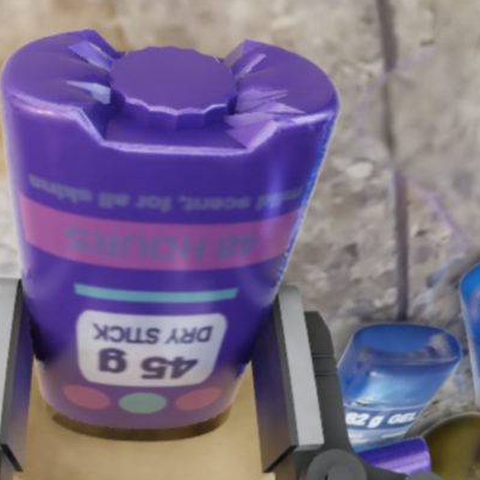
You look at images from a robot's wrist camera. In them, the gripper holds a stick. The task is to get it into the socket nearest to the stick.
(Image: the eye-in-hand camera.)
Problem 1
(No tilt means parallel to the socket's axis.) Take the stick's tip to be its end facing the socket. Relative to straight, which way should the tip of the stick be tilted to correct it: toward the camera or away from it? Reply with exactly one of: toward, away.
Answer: toward
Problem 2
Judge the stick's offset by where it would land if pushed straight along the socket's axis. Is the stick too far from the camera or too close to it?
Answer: Too close to the camera, by 2 mm.
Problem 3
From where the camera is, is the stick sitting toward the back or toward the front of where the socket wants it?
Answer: front
